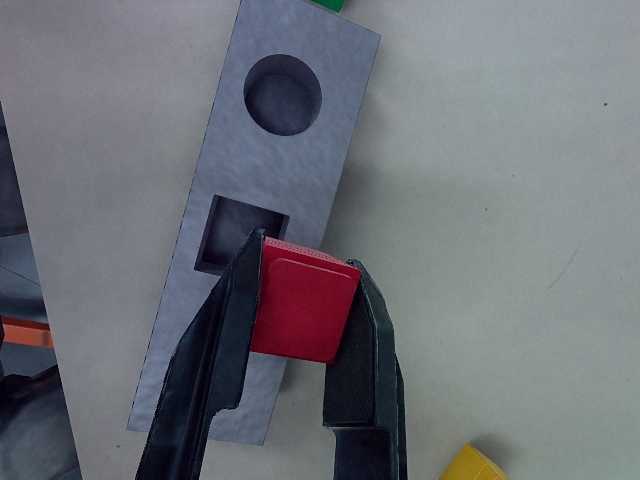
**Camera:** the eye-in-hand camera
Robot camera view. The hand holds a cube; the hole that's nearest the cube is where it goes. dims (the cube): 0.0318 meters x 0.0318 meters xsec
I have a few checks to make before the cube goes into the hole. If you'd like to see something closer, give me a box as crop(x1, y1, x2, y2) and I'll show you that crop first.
crop(150, 80, 450, 380)
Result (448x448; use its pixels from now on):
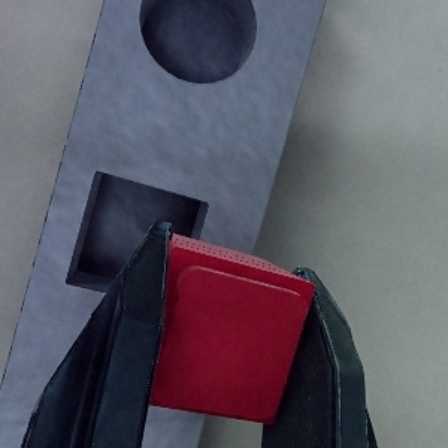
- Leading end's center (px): [192, 298]
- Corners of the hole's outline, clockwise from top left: [95, 170], [209, 203], [179, 310], [64, 283]
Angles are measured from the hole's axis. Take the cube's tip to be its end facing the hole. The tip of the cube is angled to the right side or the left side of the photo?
It is angled to the left side.
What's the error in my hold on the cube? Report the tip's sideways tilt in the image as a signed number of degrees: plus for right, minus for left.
-6°
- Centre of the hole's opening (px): [138, 242]
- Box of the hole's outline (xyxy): [64, 170, 209, 310]
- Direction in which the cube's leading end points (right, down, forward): [-0.30, -0.12, 0.95]
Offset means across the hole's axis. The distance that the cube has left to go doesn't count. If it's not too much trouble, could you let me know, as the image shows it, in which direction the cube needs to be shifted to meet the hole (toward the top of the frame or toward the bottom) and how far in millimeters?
Toward the top of the frame, 14 mm
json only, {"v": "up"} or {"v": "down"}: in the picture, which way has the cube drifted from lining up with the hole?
{"v": "down"}
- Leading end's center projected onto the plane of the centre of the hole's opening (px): [188, 289]
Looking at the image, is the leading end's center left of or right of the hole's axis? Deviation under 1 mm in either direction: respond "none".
Right
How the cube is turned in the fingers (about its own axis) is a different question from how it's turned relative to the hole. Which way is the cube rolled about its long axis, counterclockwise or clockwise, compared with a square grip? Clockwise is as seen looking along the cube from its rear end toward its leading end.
Counterclockwise
